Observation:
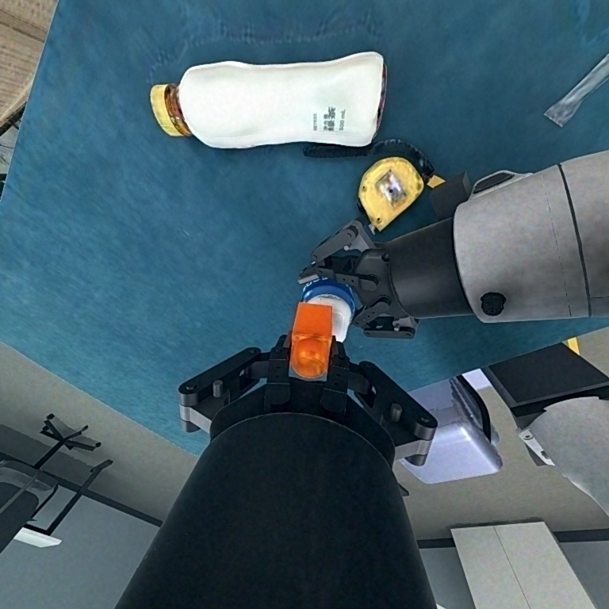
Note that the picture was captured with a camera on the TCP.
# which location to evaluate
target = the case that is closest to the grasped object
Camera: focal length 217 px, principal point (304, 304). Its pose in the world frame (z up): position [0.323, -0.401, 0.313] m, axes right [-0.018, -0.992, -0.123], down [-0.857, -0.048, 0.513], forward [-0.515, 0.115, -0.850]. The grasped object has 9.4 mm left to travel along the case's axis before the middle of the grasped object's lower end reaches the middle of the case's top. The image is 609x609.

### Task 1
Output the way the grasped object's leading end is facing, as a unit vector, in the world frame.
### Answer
[0.07, 0.02, -1.00]
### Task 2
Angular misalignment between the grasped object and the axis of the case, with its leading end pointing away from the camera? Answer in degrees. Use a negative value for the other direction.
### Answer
-4
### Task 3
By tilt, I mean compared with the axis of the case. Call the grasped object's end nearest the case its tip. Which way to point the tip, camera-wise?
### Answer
Away from the camera.
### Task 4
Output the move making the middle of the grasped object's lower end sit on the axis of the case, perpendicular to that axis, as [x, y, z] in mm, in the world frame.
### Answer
[-4.2, -12.5, 0.0]
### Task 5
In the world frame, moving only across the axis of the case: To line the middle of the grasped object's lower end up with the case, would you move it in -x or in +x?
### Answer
-x
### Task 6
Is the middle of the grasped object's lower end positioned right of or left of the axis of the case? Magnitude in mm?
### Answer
12.8 mm left
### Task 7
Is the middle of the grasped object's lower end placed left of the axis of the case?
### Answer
Yes
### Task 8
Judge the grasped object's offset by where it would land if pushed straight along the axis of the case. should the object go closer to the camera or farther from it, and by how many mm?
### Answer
farther from the camera, 3.3 mm
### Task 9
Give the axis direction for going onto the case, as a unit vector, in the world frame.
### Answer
[0.00, 0.00, -1.00]
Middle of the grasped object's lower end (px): (312, 329)
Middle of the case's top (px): (325, 327)
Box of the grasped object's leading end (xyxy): [296, 301, 332, 352]
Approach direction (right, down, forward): [0.12, -0.51, 0.85]
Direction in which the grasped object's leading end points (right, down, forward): [0.11, -0.57, 0.81]
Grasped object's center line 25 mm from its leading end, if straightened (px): (310, 347)
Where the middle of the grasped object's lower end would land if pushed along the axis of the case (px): (313, 323)
